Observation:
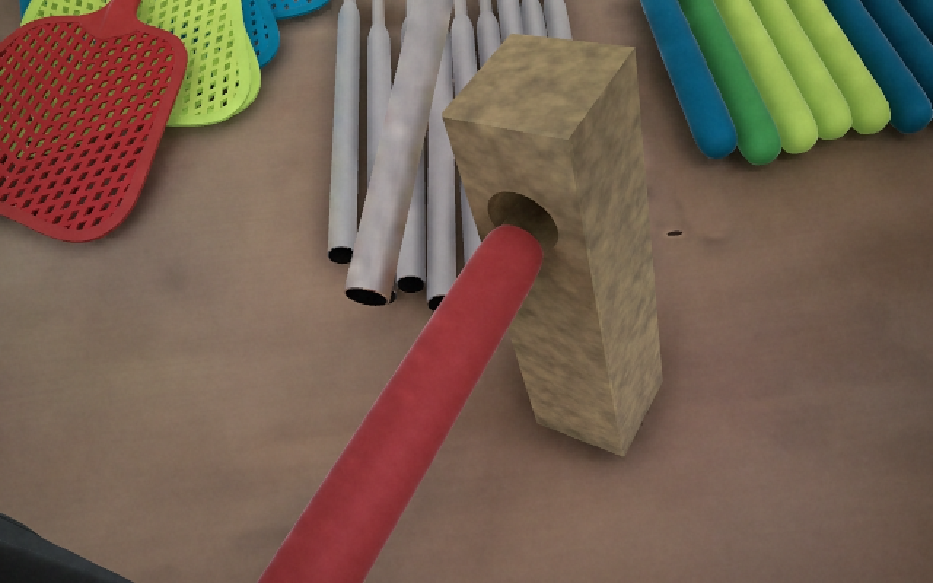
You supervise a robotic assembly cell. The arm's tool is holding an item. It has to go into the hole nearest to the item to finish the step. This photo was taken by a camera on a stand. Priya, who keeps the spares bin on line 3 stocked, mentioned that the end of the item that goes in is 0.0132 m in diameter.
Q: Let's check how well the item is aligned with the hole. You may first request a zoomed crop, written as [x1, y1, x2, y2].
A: [290, 120, 630, 460]
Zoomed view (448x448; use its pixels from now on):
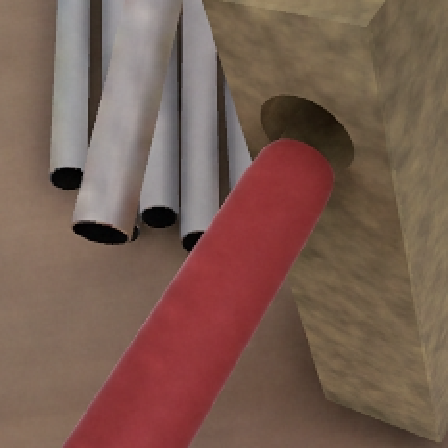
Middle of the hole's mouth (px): (306, 135)
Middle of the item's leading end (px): (301, 163)
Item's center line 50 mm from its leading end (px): (132, 437)
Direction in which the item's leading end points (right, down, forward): [0.46, -0.73, 0.50]
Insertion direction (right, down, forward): [0.51, -0.71, 0.48]
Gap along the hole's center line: 1.2 mm
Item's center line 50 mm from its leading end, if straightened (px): (114, 428)
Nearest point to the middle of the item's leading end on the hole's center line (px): (302, 140)
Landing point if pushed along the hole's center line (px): (304, 158)
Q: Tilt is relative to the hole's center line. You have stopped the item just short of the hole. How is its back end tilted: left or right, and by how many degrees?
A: Right, 2.9°
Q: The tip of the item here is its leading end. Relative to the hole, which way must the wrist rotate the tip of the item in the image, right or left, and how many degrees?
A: Right, 2.9 degrees
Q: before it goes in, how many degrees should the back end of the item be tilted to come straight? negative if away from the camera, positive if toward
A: -1.6°
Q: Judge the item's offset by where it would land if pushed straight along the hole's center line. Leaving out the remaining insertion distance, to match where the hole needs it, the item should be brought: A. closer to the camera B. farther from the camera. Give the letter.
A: A
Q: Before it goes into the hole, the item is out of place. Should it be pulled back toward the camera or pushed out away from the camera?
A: Pulled back
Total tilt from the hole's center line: 3.3°
